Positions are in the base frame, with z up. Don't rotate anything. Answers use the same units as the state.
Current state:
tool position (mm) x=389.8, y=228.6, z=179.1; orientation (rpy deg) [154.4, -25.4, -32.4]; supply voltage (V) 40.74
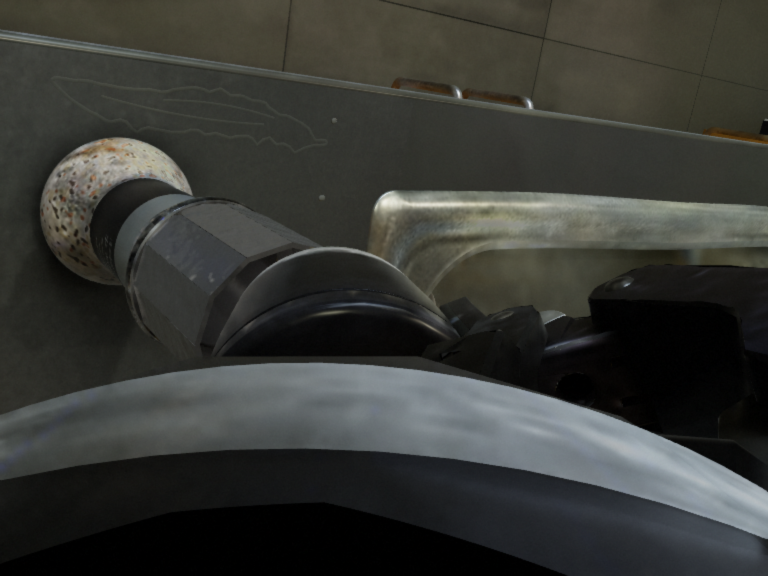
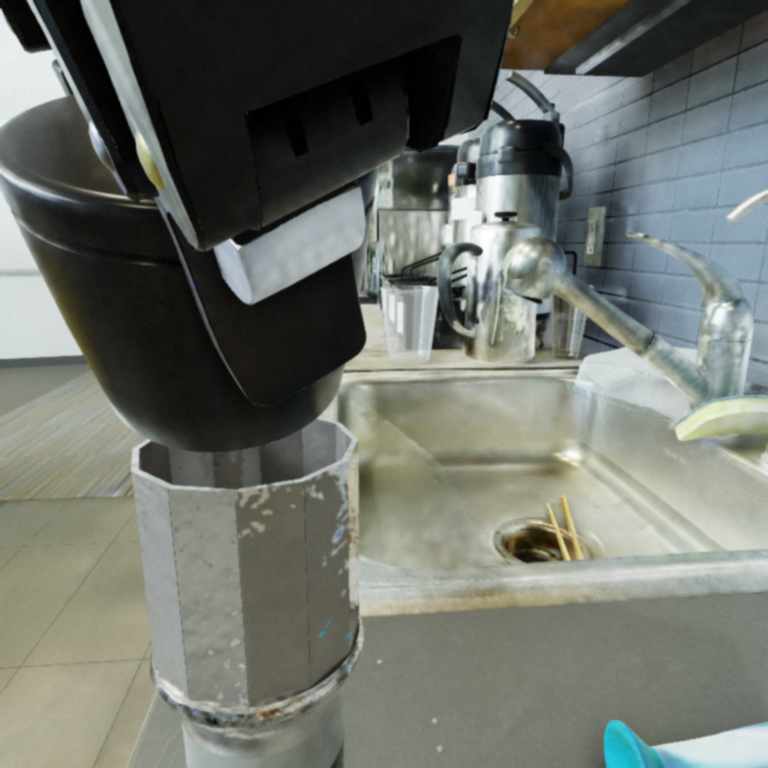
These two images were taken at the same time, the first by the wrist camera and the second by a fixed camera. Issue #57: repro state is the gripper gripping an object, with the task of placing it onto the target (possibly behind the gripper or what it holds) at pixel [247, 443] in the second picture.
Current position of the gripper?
x=389.8, y=228.6, z=179.1

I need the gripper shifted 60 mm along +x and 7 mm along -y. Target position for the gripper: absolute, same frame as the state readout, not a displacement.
x=449.8, y=221.6, z=179.1

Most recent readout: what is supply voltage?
40.74 V

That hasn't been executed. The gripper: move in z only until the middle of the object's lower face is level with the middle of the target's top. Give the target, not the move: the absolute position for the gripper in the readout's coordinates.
x=389.8, y=228.6, z=162.9
